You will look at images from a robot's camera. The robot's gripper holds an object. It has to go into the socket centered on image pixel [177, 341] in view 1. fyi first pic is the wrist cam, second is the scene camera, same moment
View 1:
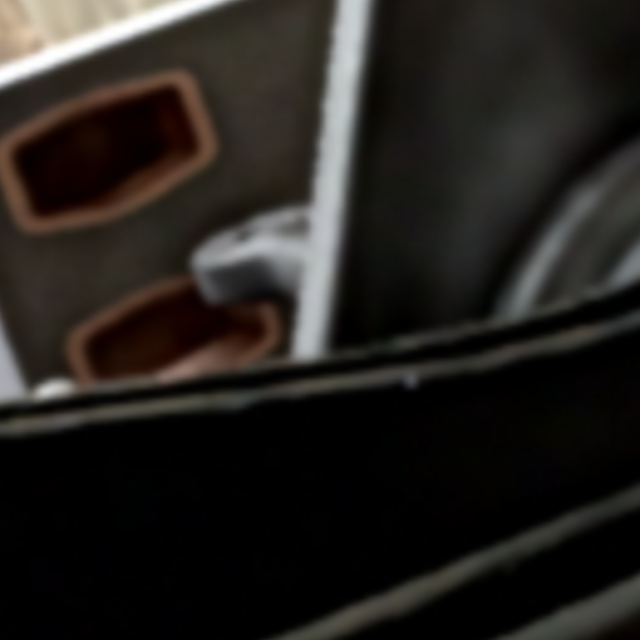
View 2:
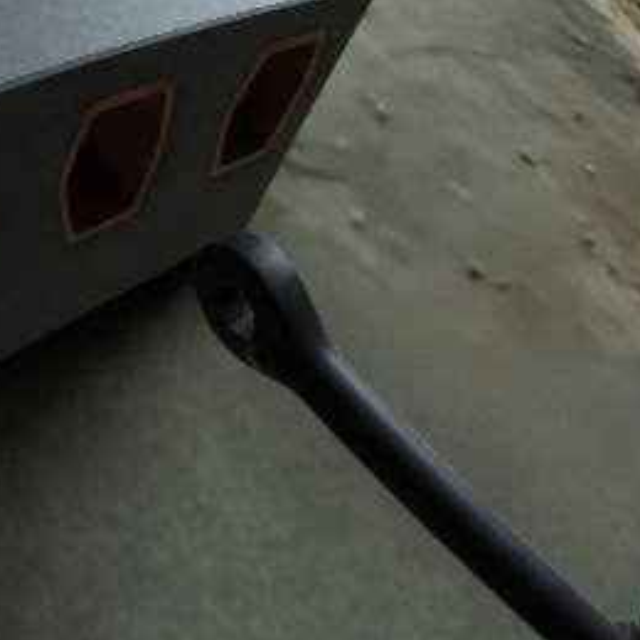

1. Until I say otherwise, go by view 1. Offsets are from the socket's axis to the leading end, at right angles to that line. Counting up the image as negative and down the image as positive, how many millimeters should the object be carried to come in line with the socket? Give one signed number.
+13.1 mm

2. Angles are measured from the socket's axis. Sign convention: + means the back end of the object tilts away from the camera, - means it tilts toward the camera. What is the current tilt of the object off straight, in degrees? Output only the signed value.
-3

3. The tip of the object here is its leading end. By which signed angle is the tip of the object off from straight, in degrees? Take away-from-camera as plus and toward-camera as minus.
+3°

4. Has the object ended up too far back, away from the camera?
Yes

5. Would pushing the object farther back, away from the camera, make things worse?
Yes
